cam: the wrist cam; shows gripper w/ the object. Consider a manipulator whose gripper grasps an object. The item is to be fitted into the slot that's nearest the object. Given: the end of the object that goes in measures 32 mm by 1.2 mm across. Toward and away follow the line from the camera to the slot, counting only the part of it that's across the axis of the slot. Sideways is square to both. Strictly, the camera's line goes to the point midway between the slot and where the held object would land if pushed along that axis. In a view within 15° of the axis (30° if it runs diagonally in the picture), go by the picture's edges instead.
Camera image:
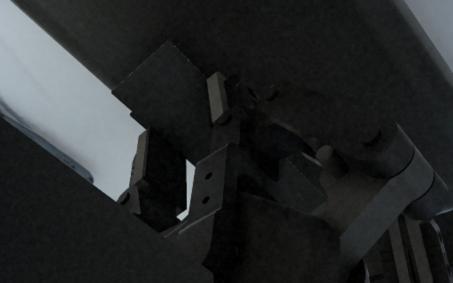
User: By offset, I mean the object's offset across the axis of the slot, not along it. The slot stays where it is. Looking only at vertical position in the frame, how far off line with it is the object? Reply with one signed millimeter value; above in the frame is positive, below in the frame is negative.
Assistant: -12.1 mm
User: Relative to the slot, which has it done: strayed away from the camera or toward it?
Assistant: toward
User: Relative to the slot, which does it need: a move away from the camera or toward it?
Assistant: away
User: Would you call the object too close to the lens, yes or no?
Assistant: Yes
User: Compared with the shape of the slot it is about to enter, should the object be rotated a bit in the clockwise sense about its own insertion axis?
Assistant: Yes
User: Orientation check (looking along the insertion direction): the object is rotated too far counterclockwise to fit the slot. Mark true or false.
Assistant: True
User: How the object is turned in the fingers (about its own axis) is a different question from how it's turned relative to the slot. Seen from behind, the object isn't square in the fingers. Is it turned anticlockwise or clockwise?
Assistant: anticlockwise
